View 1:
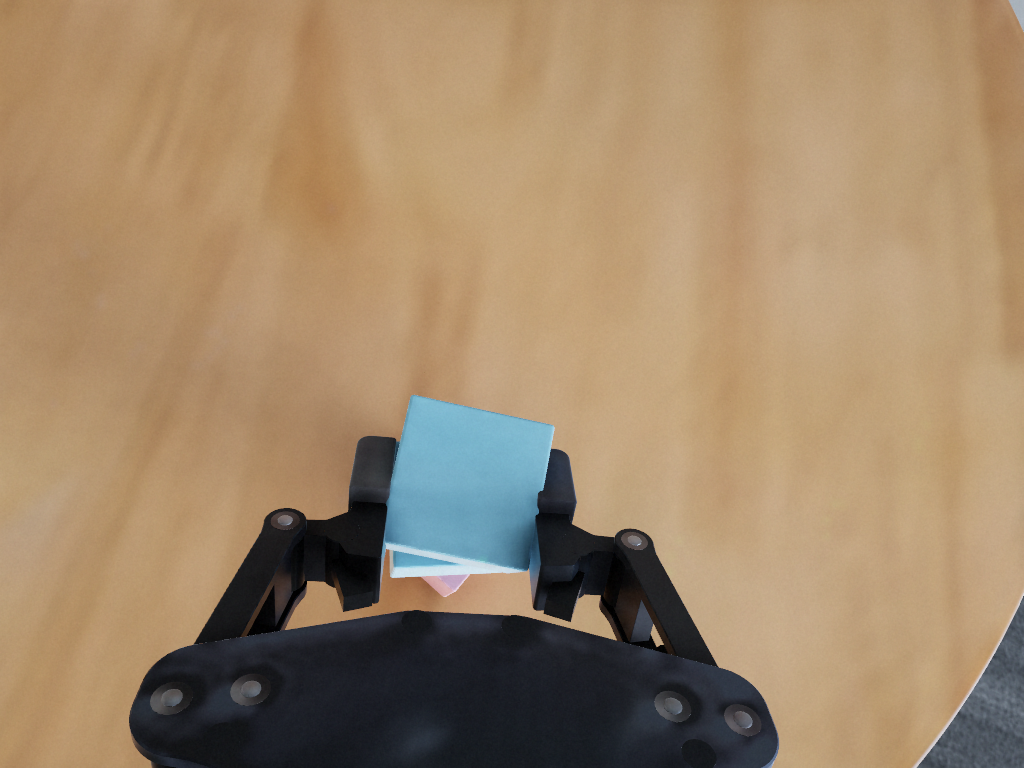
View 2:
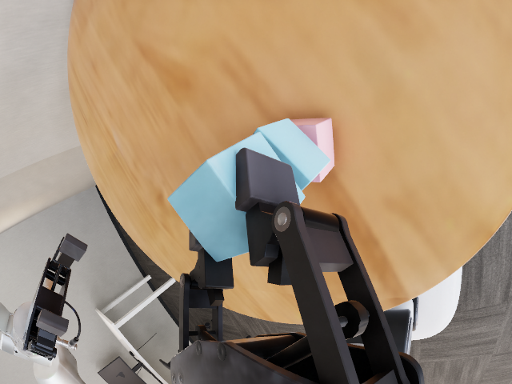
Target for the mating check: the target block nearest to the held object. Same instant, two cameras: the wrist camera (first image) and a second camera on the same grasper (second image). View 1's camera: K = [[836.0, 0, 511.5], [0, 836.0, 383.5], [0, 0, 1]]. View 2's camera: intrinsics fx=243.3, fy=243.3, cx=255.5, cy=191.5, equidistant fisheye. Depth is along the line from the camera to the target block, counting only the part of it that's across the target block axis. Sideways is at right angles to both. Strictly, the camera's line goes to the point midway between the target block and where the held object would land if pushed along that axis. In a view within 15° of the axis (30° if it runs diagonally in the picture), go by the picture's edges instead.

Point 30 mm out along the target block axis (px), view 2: (217, 208)
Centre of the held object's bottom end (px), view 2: (257, 180)
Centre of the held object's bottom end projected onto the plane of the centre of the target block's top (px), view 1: (456, 499)
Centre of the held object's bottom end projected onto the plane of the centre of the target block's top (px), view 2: (262, 176)

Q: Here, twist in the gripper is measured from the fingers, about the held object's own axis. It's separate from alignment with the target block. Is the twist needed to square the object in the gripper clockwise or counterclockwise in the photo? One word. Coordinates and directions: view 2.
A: counterclockwise
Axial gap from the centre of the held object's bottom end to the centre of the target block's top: 5 mm
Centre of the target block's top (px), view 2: (263, 177)
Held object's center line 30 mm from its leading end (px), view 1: (468, 481)
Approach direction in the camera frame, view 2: [0.52, -0.38, 0.76]
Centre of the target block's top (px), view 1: (456, 501)
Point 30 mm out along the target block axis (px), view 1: (471, 477)

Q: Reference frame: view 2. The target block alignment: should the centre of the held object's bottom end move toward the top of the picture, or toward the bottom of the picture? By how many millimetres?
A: 0 mm

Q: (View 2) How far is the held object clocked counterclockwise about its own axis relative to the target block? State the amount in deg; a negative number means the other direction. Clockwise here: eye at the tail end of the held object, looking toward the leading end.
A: -14

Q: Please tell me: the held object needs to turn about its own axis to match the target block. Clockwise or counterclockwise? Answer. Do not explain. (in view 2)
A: Counterclockwise
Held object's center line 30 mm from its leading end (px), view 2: (210, 220)
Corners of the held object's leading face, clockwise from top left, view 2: (215, 167), (260, 130), (306, 196), (255, 220)
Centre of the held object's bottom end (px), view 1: (459, 496)

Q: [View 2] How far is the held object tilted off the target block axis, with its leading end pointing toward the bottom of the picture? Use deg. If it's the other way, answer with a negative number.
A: -4

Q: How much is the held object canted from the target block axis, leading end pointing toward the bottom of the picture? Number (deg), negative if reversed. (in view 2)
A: -4
